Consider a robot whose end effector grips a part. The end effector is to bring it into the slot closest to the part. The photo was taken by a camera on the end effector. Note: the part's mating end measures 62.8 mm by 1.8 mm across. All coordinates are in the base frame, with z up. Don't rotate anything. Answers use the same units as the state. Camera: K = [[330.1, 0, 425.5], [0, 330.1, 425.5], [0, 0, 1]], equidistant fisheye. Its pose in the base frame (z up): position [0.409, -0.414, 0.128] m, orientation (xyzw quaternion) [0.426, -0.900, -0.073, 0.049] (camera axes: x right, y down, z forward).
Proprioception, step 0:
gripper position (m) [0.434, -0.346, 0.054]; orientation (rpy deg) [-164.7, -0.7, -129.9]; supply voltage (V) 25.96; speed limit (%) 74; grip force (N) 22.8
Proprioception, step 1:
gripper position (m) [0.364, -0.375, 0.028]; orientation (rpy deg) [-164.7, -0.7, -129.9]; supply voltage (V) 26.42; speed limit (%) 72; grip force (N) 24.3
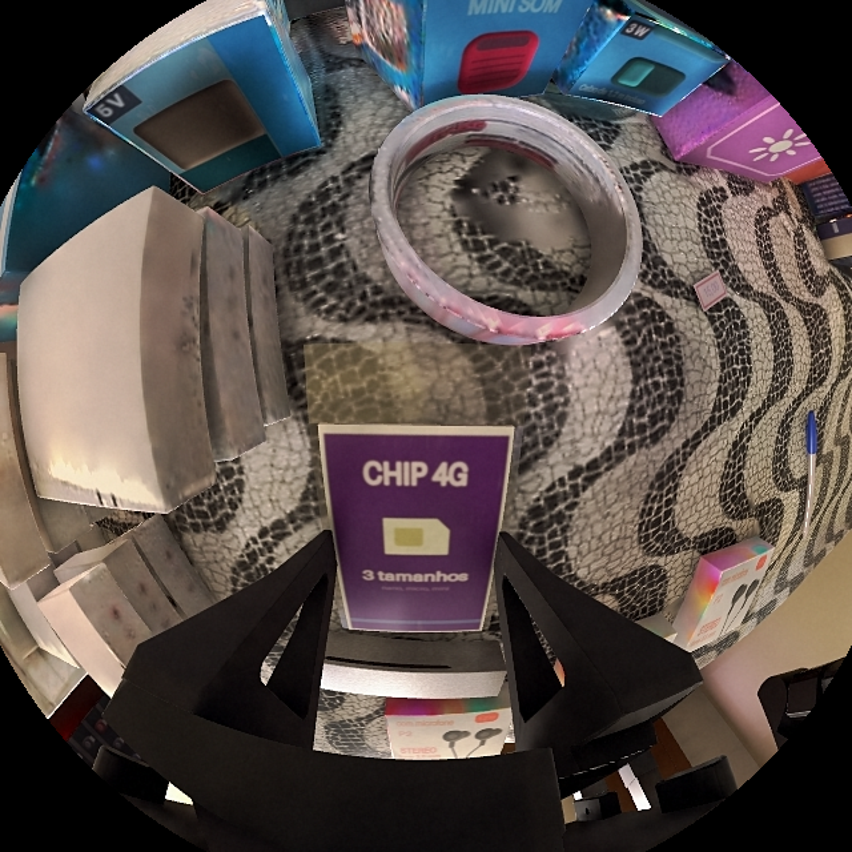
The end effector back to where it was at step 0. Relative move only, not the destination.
[0.070, 0.029, 0.026]
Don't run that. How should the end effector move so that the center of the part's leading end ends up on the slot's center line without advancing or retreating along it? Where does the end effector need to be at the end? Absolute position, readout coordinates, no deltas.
[0.372, -0.366, 0.025]
